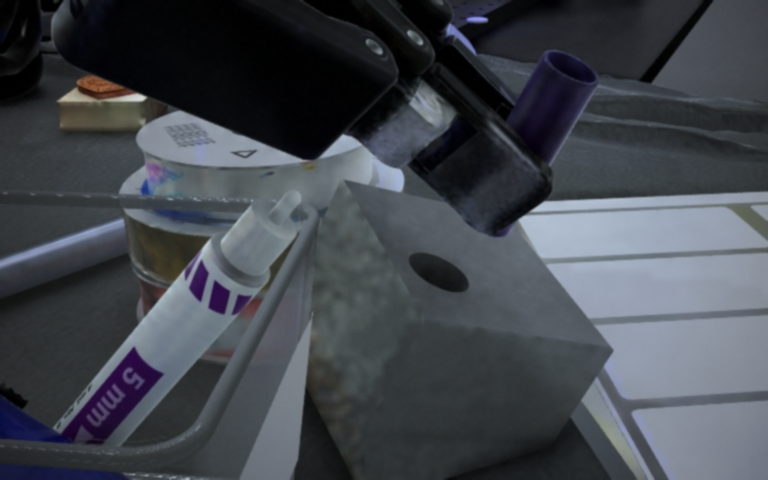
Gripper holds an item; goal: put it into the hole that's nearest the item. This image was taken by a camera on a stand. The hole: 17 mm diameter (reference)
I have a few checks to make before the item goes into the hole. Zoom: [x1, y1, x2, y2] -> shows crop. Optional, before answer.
[310, 0, 640, 330]
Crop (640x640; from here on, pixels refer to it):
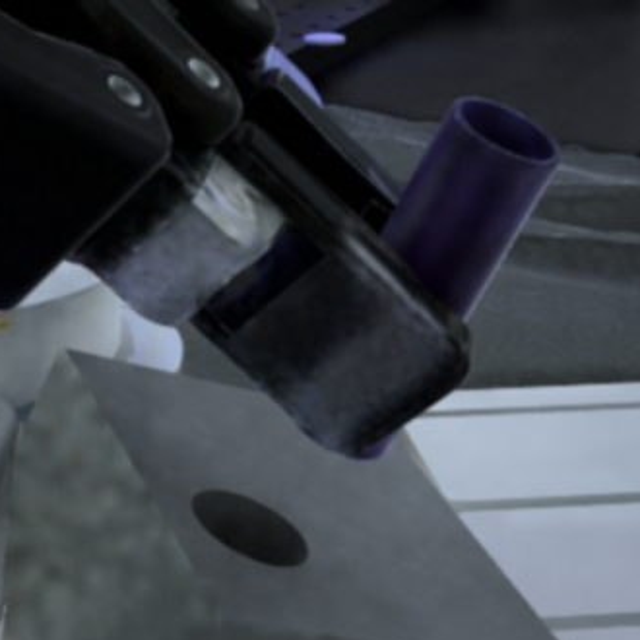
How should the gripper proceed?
Tilt the item's rear end 10° to the far side, pivoting on its leading end. Shift the item 3.8 mm left and 1.9 mm to the near side. Then slide it straight in.
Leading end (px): (338, 423)
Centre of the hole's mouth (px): (250, 527)
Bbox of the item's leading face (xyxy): [287, 387, 388, 461]
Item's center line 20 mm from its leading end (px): (408, 302)
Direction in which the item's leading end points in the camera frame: [-0.37, 0.73, 0.57]
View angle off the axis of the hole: 65°
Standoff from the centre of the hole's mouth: 18.1 mm
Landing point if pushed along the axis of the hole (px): (278, 535)
